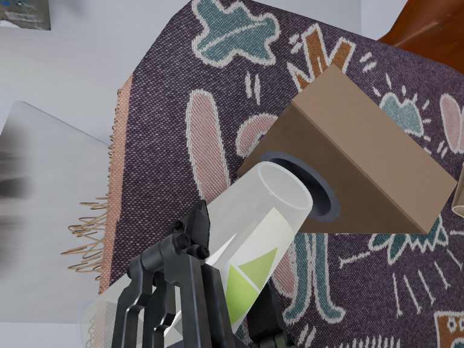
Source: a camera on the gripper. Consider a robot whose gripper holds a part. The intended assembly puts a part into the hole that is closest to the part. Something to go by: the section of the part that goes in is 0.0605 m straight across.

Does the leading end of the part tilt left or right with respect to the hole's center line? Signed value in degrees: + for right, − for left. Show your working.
Leading end at [283, 184]
50 mm back along its center line: [243, 230]
If it were straight, that would be at [241, 228]
The difference has a component of 3.6 px right
At about 1.37 px/mm, that's 3.6 / 1.37 = 2.6 mm
Its tail end leans asin(2.6 / 50) = 3° that way, so its leading end points left
Final answer: -3
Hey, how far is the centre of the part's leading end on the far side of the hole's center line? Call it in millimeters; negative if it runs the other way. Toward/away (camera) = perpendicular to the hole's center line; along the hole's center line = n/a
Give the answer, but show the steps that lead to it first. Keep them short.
Leading end at [283, 184], hole at [295, 187]
Gap along the axis ≈ 3.3 mm
Pushed straight in, it lands at [285, 181]
Its miss has a component of 1.2 px away from the camera
Scale that way ≈ 0.55 px/mm
Offset = 1.2 / 0.55 = 2.2 mm
Final answer: 2.2
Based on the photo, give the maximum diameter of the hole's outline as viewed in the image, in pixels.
79 px
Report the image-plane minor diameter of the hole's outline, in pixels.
35 px
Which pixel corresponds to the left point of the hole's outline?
[266, 163]
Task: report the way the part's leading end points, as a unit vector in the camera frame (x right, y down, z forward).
[0.66, -0.69, 0.31]
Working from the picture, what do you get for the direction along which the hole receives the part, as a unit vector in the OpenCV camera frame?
[0.70, -0.65, 0.31]
